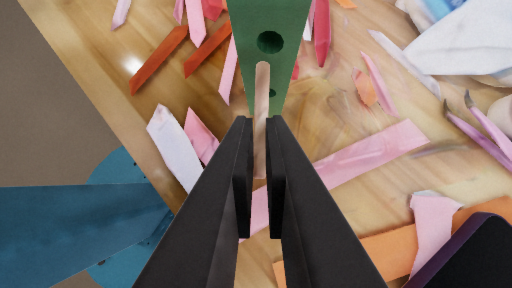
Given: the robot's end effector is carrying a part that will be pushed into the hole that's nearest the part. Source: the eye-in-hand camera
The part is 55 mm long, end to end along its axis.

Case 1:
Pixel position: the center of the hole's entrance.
(269, 43)

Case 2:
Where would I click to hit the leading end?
(263, 64)

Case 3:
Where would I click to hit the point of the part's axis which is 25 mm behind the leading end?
(261, 116)

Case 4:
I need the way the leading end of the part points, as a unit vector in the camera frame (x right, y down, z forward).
[0.04, -1.00, -0.01]

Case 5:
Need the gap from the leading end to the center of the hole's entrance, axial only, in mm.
8

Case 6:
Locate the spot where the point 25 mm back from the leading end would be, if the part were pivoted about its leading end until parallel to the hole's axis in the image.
(255, 112)

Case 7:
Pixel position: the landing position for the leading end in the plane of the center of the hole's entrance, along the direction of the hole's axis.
(265, 49)

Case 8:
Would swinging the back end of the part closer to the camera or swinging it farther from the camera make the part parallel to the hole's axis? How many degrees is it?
12.6° closer

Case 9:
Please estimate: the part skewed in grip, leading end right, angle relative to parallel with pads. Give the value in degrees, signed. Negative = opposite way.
2.6

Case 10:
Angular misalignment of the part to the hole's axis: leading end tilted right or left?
left

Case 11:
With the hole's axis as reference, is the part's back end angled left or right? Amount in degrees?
6.2° right

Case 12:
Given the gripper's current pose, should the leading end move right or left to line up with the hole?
right

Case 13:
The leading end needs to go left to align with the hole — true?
no

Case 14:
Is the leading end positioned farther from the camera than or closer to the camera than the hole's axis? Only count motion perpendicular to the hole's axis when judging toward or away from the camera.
farther

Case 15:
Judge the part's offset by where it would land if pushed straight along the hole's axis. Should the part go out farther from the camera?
No
